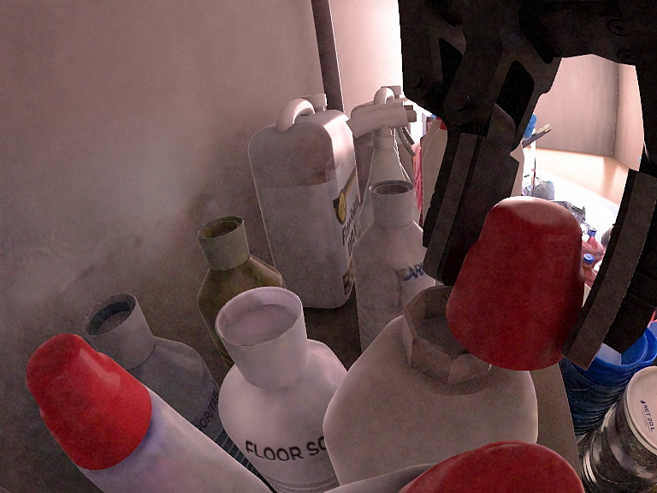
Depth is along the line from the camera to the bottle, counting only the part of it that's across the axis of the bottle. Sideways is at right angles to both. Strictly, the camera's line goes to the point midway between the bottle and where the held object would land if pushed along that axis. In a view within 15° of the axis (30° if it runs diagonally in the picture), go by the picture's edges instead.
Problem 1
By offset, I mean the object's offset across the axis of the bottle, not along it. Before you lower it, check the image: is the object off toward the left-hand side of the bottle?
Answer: No
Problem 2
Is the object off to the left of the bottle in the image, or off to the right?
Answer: It's off to the right.
